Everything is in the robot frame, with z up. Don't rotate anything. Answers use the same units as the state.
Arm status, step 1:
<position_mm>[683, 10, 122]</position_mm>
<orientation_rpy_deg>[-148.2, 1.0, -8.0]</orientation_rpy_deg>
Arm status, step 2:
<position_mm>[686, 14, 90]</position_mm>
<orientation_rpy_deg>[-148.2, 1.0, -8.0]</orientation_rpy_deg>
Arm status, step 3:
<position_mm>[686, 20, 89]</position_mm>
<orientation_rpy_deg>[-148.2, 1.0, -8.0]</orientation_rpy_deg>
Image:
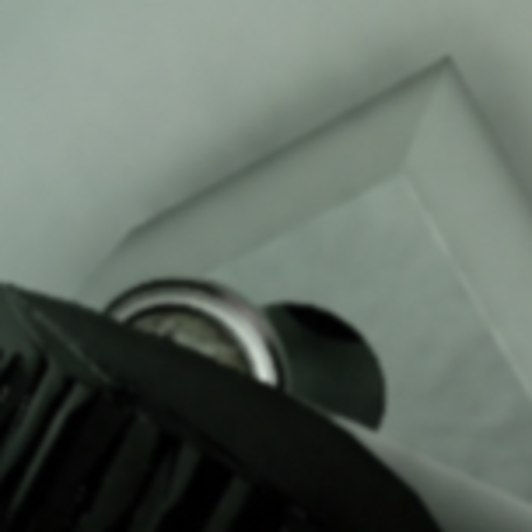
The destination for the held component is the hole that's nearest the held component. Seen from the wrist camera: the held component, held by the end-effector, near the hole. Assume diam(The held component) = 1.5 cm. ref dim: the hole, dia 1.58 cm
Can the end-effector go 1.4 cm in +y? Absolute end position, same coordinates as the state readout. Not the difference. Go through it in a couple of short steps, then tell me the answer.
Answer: Now at [686, 20, 89]
Move by [0, 14, 0]
x: 686 + 0 = 686
y: 20 + 14 = 34
z: 89 + 0 = 89
Answer: [686, 34, 89]
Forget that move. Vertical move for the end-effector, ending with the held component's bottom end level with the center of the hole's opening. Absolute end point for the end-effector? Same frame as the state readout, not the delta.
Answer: [686, 20, 68]
